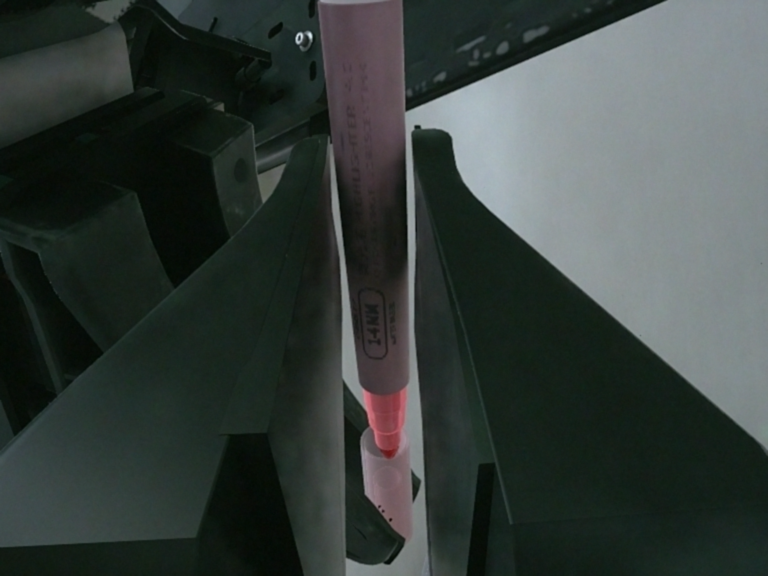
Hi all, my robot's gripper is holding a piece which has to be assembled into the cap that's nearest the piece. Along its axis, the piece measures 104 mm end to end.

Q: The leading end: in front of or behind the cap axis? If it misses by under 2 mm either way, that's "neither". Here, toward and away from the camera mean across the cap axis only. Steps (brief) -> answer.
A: Leading end at (388, 458), cap at (384, 440)
Gap along the axis ≈ 2.9 mm
Pushed straight in, it lands at (389, 465)
Its miss has a component of 25.4 px toward the viewer
Scale that way ≈ 3.25 px/mm
Offset = 25.4 / 3.25 = 7.8 mm
Answer: In front
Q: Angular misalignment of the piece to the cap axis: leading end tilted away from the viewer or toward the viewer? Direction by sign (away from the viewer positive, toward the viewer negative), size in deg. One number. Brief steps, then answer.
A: If it were straight, the piece would be seen about 38° from end-on
It's seen about 39° from end-on
Its tail end leans 39 - 38 = 1° away from the viewer, so its leading end points toward the viewer
Answer: -1
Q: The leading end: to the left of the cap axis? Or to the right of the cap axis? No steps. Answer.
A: Right
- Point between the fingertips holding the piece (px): (376, 216)
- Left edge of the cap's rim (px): (363, 441)
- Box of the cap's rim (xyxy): [364, 424, 405, 457]
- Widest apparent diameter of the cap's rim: 42 px
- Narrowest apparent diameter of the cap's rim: 33 px
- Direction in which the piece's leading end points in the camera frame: [0.05, 0.83, 0.56]
